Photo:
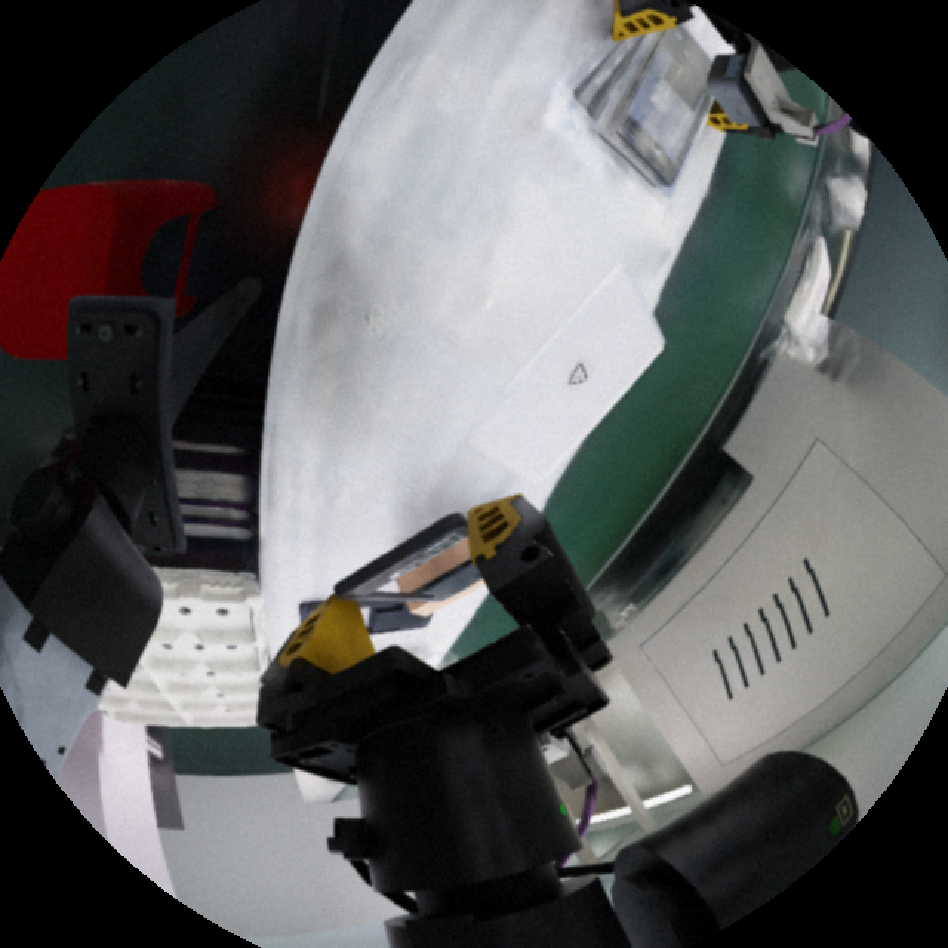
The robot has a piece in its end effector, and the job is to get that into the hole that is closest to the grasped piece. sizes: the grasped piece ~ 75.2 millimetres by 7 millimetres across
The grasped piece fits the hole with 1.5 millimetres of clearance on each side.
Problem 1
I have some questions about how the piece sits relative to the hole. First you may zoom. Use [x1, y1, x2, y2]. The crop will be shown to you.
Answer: [350, 420, 590, 660]
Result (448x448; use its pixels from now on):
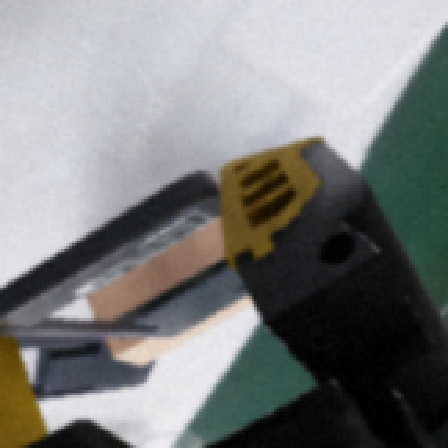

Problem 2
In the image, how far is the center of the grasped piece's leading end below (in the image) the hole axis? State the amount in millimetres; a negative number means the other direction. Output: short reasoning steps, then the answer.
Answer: Leading end at [237, 293], hole at [196, 286]
Gap along the axis ≈ 5.9 mm
Pushed straight in, it lands at [239, 296]
Its miss has a component of 10.8 px toward the bottom of the picture
Scale that way ≈ 2.03 px/mm
Offset = 10.8 / 2.03 = 5.3 mm
Answer: 5.3

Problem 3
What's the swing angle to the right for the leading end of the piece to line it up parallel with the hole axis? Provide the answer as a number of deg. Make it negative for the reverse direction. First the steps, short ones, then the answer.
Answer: Leading end at [237, 293]
50 mm back along its center line: [207, 287]
If it were straight, that would be at [212, 270]
The difference has a component of 5.9 px to the left
At about 2.47 px/mm, that's 5.9 / 2.47 = 2.4 mm
Its rear end leans asin(2.4 / 50) = 3° that way, so its leading end points to the right
Answer: -3

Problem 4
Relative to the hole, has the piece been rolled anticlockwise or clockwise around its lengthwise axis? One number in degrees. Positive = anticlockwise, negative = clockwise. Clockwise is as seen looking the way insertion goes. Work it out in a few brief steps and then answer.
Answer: Across its leading end, its midline runs from [233, 287] to [240, 300]
Matched to the hole, that would run from [233, 287] to [241, 300]
So it's rolled about 1° clockwise
Answer: -1

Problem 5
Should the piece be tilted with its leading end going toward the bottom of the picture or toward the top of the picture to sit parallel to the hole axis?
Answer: Down
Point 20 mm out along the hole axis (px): [185, 278]
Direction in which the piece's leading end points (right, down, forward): [0.25, 0.33, 0.91]
